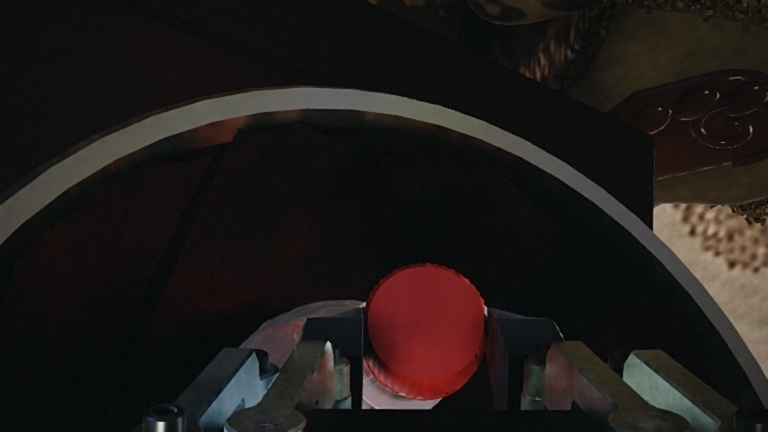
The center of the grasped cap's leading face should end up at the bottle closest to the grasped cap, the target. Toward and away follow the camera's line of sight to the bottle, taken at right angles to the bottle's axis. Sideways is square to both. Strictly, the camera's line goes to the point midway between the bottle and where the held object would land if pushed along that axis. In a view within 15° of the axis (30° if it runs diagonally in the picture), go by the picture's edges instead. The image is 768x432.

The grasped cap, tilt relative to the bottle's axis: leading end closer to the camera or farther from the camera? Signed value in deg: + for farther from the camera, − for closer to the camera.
23
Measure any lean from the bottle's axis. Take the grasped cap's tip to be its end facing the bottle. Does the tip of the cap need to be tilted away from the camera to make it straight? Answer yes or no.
no
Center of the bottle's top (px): (399,353)
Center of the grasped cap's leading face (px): (421,339)
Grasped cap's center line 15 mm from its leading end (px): (425,324)
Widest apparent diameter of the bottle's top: 125 px
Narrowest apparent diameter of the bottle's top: 105 px
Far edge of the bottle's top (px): (442,324)
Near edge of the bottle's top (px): (353,383)
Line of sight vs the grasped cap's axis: 14°
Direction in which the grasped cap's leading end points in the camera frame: [-0.02, 0.36, 0.93]
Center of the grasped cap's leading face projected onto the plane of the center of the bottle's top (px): (400,354)
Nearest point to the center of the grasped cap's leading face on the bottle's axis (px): (421,338)
